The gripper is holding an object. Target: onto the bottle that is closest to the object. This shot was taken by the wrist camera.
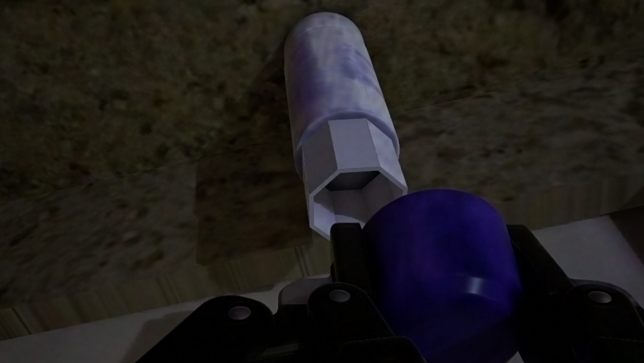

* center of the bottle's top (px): [358, 207]
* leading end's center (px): [430, 240]
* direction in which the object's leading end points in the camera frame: [-0.01, -0.67, 0.74]
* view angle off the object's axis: 47°
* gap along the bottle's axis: 33.9 mm
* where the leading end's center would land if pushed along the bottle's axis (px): [403, 163]
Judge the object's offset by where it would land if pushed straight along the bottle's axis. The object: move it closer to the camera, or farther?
Farther
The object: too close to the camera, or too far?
Too close
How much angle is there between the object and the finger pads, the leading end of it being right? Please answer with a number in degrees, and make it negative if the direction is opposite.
0
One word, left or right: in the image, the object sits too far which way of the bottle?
right
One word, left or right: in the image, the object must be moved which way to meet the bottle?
left
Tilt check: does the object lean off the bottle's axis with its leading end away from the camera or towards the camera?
towards
